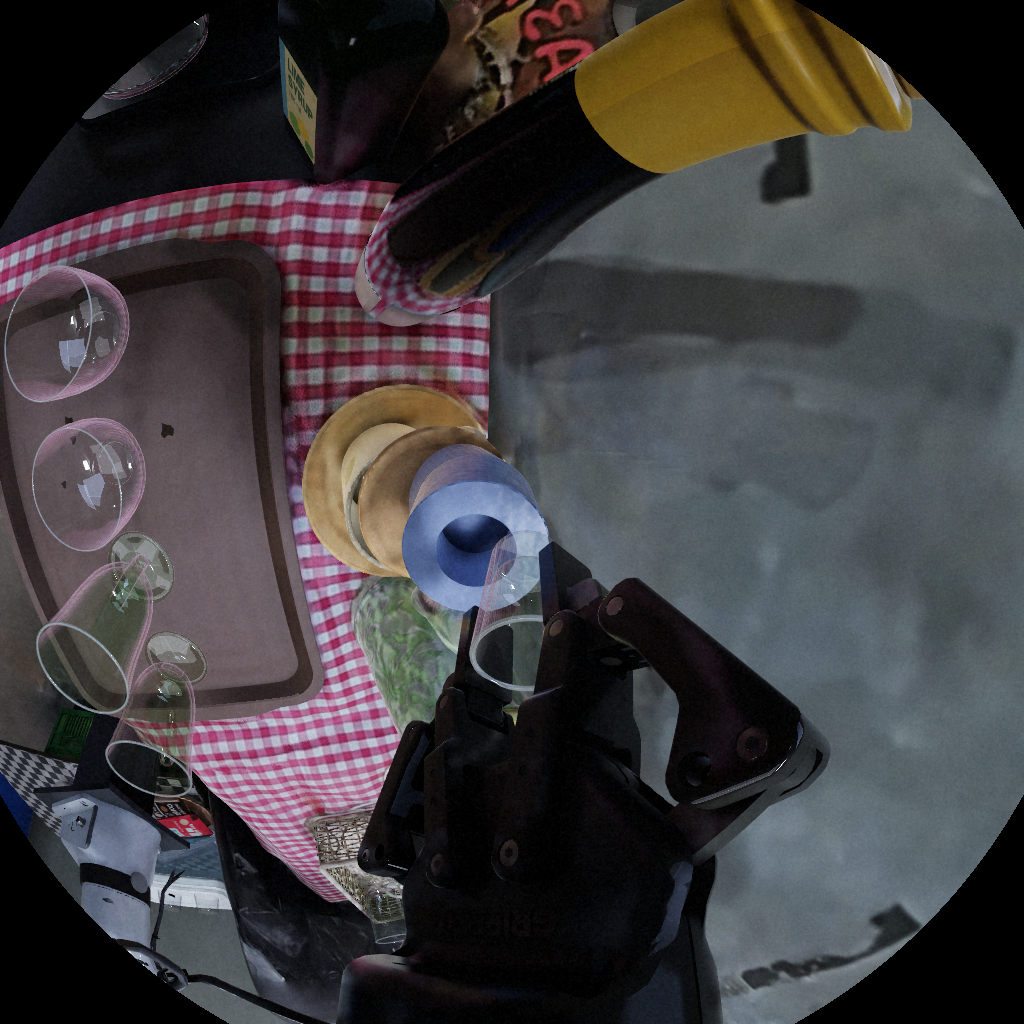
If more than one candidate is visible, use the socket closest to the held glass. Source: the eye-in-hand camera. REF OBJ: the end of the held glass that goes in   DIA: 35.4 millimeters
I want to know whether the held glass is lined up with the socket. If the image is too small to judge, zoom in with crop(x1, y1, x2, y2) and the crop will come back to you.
crop(380, 360, 700, 680)
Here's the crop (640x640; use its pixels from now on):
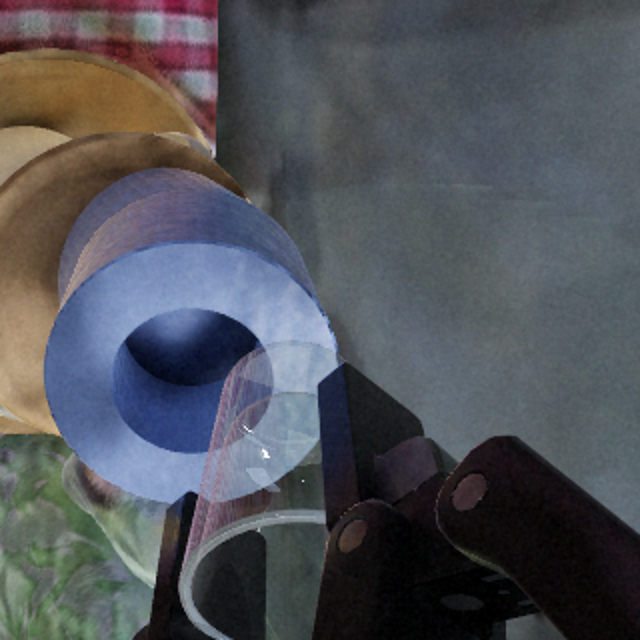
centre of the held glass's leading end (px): [292, 395]
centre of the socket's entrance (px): [192, 384]
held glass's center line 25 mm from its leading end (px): [293, 472]
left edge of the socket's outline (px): [111, 394]
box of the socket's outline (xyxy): [110, 308, 273, 453]
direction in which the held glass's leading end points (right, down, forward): [0.01, -0.50, 0.87]
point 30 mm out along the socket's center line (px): [193, 457]
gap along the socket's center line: 5.2 mm
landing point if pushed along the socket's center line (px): [289, 384]

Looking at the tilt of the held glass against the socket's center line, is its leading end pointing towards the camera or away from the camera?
towards

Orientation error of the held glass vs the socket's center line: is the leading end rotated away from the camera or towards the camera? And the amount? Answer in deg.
7° towards

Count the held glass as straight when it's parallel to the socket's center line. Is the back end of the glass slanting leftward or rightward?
It slants leftward.

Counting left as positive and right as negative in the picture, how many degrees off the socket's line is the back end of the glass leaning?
7°

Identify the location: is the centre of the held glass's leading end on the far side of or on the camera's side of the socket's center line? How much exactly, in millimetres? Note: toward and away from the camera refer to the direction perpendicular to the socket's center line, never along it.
3.3 mm to the far side
